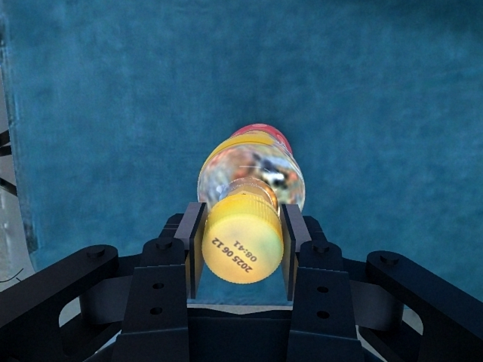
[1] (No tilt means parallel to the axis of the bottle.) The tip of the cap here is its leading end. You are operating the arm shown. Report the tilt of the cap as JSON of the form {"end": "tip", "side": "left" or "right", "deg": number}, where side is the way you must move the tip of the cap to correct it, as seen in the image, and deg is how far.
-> {"end": "tip", "side": "right", "deg": 5.2}
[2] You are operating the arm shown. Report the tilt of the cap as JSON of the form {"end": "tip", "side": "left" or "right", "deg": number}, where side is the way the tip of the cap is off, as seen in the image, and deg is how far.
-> {"end": "tip", "side": "left", "deg": 5.2}
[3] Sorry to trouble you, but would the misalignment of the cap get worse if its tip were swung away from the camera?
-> No
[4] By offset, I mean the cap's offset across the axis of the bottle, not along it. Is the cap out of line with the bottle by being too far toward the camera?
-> Yes
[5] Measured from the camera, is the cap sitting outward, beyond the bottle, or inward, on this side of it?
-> Inward
